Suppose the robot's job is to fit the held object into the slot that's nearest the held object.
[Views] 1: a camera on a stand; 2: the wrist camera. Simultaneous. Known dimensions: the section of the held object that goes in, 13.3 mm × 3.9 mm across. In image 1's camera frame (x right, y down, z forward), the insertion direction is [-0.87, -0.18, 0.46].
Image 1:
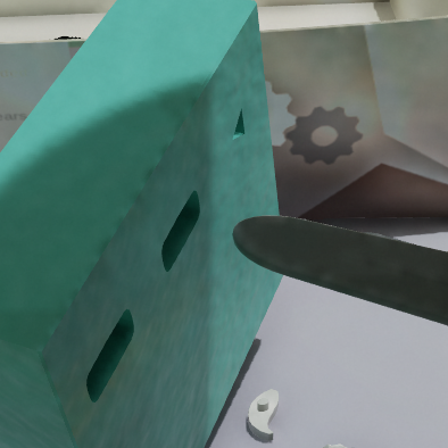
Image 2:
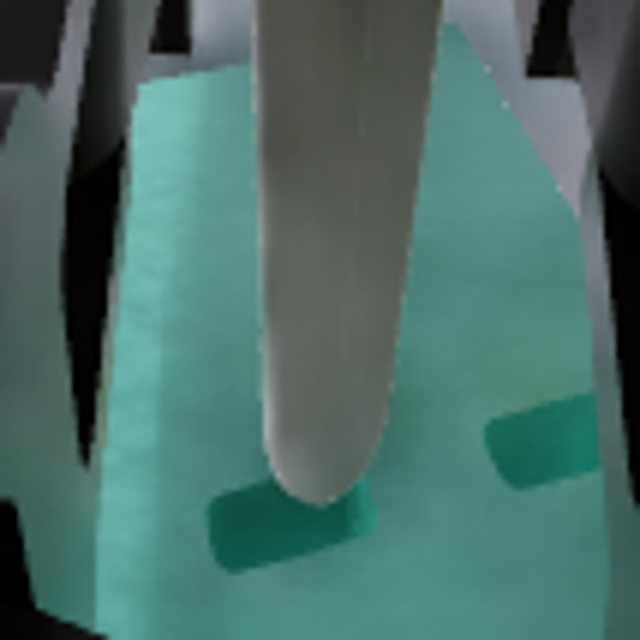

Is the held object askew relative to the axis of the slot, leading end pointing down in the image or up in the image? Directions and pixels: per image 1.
up
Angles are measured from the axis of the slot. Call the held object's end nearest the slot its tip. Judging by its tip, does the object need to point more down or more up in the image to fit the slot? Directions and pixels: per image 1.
down
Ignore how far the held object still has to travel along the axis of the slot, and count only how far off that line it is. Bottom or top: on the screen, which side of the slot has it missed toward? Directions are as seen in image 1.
top
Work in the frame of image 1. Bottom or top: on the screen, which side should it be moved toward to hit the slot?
bottom
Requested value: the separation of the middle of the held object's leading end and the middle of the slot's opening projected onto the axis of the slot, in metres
0.0126 m
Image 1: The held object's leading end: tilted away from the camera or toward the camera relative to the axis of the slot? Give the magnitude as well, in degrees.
toward, 1°
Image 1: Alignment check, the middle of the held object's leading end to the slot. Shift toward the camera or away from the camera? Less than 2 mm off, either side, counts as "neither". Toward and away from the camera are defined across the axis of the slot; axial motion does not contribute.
away
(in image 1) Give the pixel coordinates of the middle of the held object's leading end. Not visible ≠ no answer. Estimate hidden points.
(233, 230)
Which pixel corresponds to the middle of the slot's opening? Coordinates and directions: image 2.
(291, 515)
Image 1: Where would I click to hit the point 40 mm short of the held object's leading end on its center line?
(442, 286)
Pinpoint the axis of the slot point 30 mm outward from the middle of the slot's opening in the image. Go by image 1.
(323, 264)
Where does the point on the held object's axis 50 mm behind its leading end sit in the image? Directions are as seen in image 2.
(339, 120)
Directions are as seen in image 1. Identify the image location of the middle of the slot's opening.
(181, 230)
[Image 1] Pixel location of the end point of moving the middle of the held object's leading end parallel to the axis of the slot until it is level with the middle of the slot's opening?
(175, 217)
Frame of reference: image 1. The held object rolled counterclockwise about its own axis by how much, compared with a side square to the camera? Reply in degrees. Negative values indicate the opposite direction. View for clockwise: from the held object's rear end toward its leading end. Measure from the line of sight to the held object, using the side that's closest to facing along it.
-36
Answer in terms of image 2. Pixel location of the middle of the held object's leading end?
(322, 492)
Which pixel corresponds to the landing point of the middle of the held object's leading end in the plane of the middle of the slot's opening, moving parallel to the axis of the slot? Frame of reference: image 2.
(318, 560)
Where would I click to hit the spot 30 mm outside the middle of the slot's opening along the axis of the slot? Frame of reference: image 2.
(297, 340)
